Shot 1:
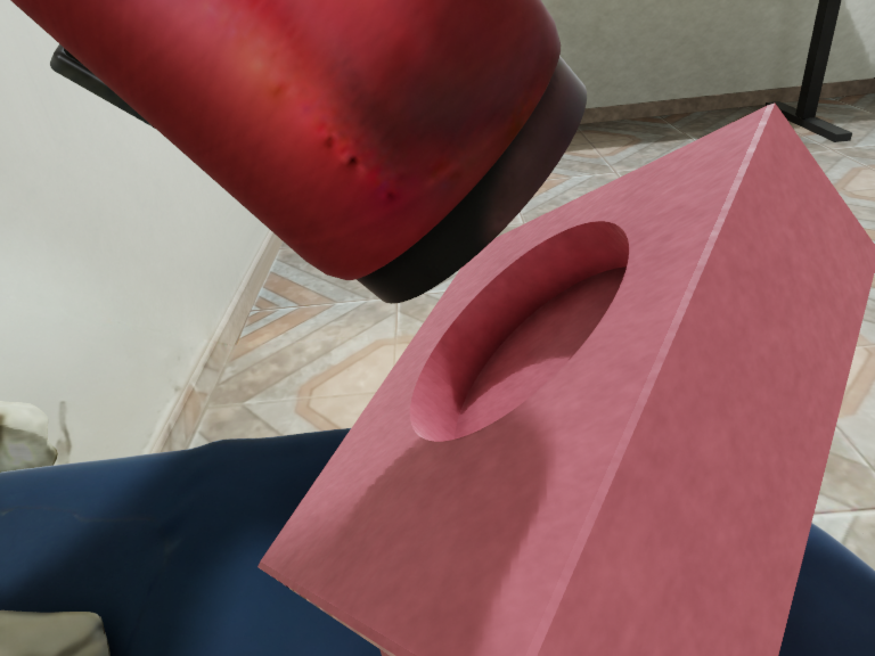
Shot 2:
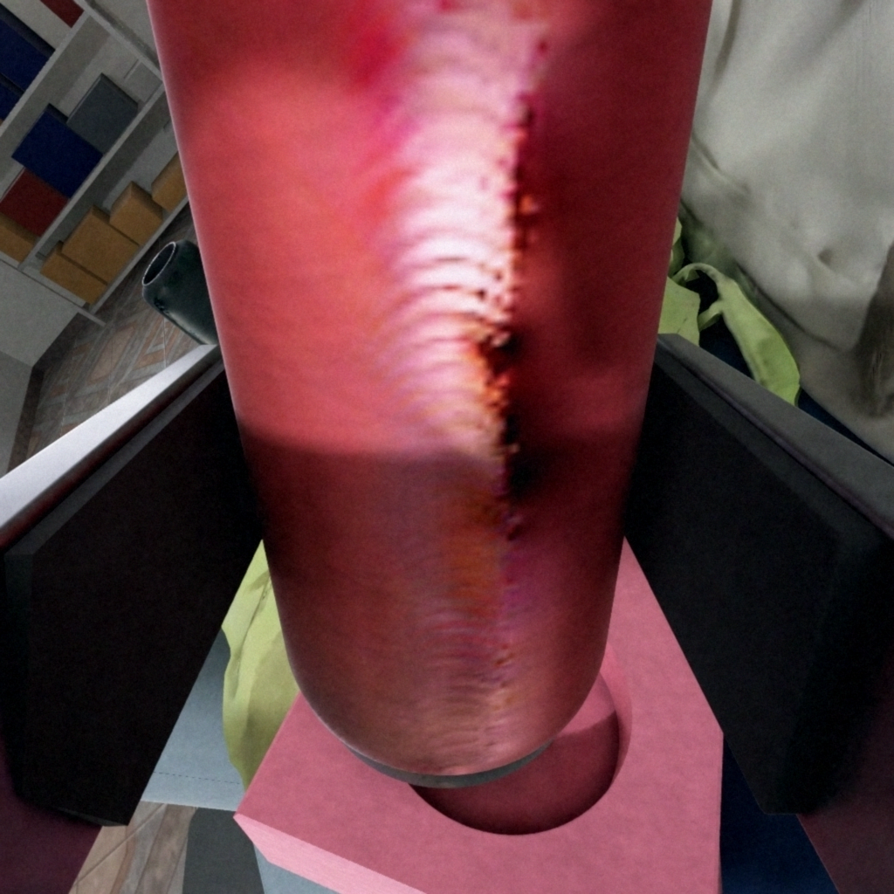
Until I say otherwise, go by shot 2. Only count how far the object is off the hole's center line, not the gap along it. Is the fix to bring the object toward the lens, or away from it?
Away from the lens, 5.0 mm.

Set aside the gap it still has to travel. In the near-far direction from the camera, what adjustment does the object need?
Move it farther from the camera.

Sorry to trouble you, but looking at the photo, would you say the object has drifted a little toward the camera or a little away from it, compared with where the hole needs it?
toward

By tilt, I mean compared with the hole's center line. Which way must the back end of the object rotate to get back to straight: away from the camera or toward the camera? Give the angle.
Toward the camera, 5°

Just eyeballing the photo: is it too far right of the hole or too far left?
It's too far left.

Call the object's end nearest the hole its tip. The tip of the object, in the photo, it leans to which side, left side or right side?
right
